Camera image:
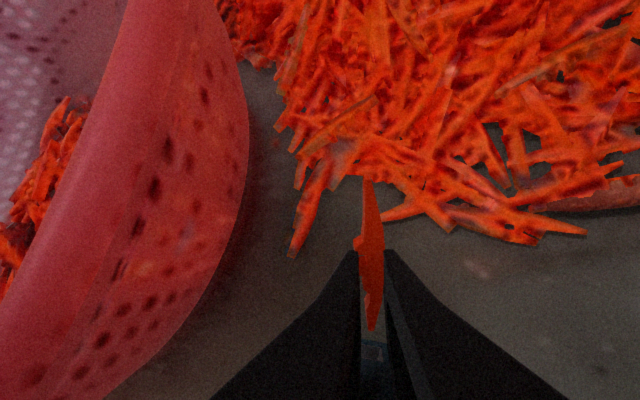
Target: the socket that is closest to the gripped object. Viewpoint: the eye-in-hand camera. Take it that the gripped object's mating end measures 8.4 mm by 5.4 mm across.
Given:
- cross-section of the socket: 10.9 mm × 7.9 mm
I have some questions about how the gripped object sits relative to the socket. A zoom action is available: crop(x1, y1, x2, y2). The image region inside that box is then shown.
crop(230, 160, 470, 400)
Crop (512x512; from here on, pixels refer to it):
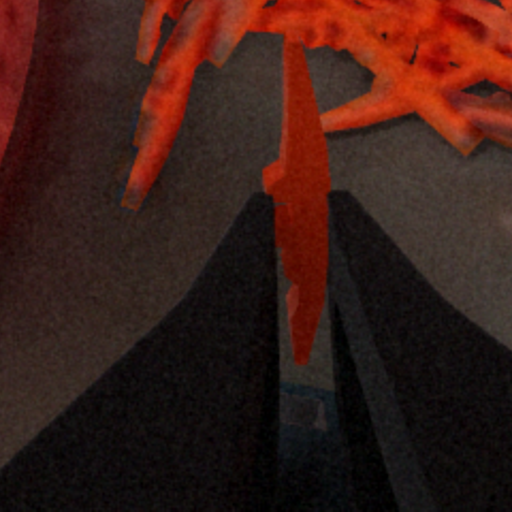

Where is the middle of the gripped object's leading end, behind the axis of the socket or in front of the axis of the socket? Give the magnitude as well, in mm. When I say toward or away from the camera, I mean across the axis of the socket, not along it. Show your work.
Leading end at (299, 352), socket at (287, 408)
Gap along the axis ≈ 12.9 mm
Pushed straight in, it lands at (284, 433)
Its miss has a component of 25.6 px toward the viewer
Scale that way ≈ 3.58 px/mm
Offset = 25.6 / 3.58 = 7.2 mm
Final answer: 7.2 mm in front

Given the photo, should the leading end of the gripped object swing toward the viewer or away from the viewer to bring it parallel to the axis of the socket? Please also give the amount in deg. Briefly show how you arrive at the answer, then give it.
If it were straight, the gripped object would be seen about 64° from end-on
It's seen about 51° from end-on
Its rear end leans 64 - 51 = 13° toward the viewer, so its leading end points away from the viewer
Final answer: 13° toward

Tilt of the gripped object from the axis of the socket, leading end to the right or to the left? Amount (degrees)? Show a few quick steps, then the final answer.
Leading end at (299, 352)
30 mm back along its center line: (299, 166)
If it were straight, that would be at (336, 154)
The difference has a component of 33.0 px to the left
At about 7.44 px/mm, that's 33.0 / 7.44 = 4.4 mm
Its rear end leans asin(4.4 / 30) = 8° that way, so its leading end points to the right
Final answer: 8° right

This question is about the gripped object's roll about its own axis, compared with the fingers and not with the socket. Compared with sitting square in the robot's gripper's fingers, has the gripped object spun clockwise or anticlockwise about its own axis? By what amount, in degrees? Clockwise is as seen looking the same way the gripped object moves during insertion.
6° anticlockwise
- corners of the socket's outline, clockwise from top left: (253, 388), (319, 400), (324, 429), (253, 415)
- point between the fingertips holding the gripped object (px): (300, 226)
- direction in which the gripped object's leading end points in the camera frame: [0.05, 0.94, 0.33]
